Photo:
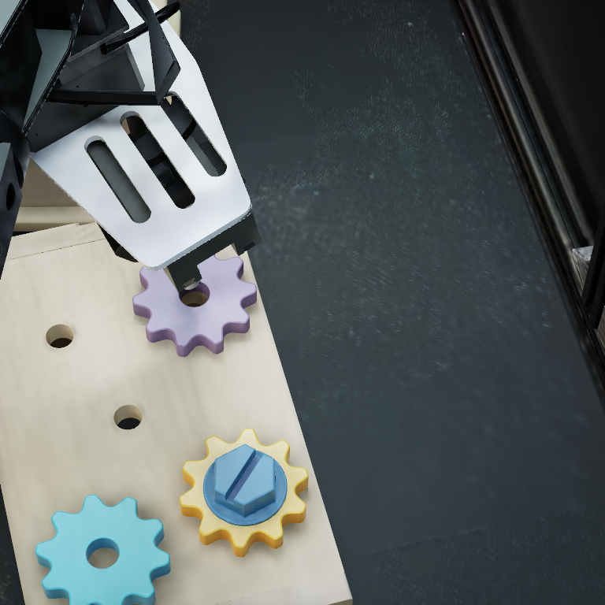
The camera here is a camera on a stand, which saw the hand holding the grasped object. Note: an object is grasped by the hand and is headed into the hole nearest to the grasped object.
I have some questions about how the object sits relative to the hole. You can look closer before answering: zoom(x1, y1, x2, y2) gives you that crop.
zoom(140, 230, 240, 330)
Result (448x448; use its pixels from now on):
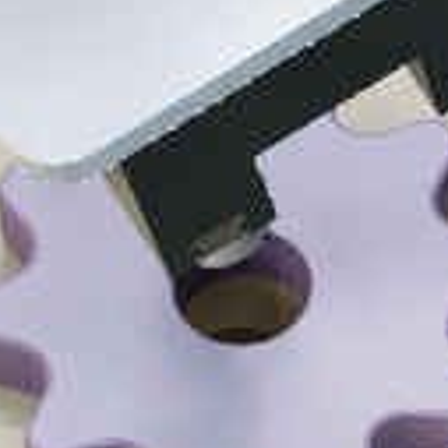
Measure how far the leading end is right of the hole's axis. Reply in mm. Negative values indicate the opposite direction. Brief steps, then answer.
Leading end at (217, 214), hole at (242, 285)
Gap along the axis ≈ 7.2 mm
Pushed straight in, it lands at (221, 254)
Its miss has a component of 18.9 px left
Scale that way ≈ 10.42 px/mm
Offset = 18.9 / 10.42 = 1.8 mm
So: -1.8
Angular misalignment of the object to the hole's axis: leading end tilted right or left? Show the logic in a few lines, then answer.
Leading end at (217, 214)
10 mm back along its center line: (199, 166)
If it were straight, that would be at (212, 156)
The difference has a component of 14.7 px left
At about 10.6 px/mm, that's 14.7 / 10.6 = 1.4 mm
Its back end leans asin(1.4 / 10) = 8° that way, so its leading end points right
So: right
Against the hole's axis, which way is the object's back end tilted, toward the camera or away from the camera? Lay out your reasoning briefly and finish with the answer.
If it were straight, the object would be seen about 33° from end-on
It's seen about 29° from end-on
Its back end leans 33 - 29 = 4° toward the camera, so its leading end points away from the camera
So: toward
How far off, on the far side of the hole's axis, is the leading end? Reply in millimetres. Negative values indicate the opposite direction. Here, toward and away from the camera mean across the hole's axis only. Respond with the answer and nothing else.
3.7
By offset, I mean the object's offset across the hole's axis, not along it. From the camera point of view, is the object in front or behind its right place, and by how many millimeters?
Behind, 3.7 mm
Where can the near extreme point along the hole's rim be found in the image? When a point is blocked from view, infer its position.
(247, 343)
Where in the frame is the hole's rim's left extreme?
(173, 291)
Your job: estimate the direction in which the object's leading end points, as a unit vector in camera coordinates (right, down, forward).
[0.12, 0.44, 0.89]
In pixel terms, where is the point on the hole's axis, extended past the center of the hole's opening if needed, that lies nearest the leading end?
(239, 245)
